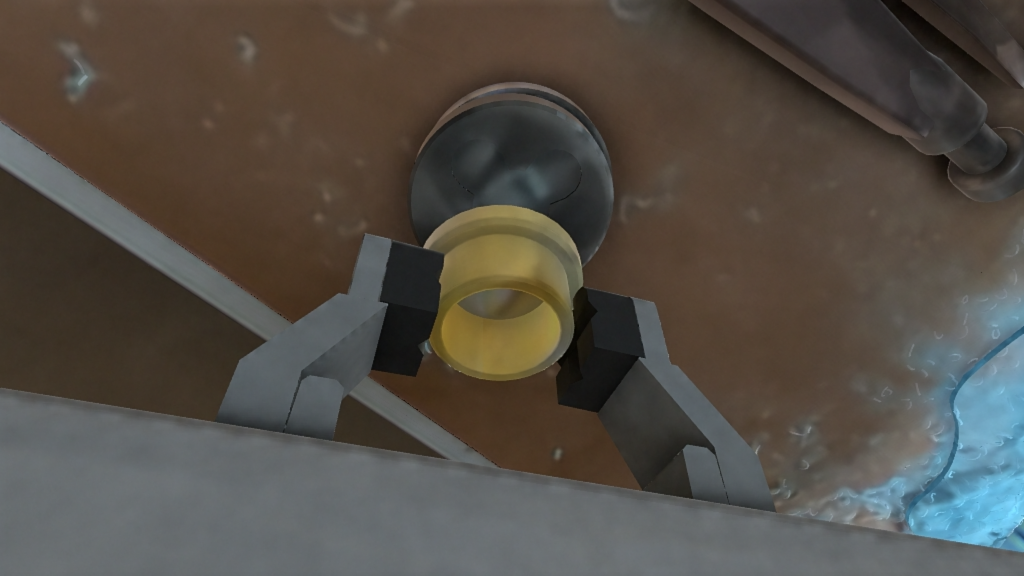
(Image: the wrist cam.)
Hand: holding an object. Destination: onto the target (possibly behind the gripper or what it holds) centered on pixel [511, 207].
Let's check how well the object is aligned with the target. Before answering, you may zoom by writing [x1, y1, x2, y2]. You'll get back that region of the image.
[340, 0, 710, 370]
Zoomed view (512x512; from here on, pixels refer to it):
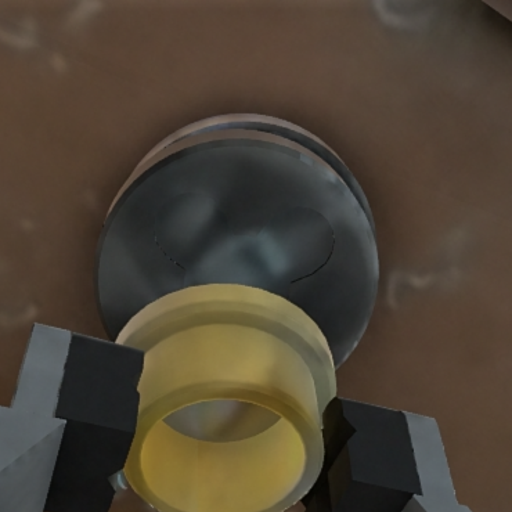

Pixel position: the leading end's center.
(221, 379)

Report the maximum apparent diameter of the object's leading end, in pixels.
225

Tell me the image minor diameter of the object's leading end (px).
175

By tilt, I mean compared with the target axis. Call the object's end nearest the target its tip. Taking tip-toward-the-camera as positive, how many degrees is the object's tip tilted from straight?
12 degrees

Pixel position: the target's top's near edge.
(223, 139)

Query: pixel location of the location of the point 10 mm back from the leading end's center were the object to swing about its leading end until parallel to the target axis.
(223, 411)

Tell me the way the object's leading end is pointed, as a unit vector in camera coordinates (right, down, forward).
[-0.03, -0.64, 0.77]

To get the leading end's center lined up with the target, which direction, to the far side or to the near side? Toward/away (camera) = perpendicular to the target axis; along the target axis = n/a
near side

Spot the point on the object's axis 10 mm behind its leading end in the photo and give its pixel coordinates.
(222, 423)

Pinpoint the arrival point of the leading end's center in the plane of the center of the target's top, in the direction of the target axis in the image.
(216, 317)

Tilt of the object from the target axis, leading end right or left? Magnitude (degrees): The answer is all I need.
2° right

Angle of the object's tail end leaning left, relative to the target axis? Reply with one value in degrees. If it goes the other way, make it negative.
2

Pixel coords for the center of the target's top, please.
(237, 287)
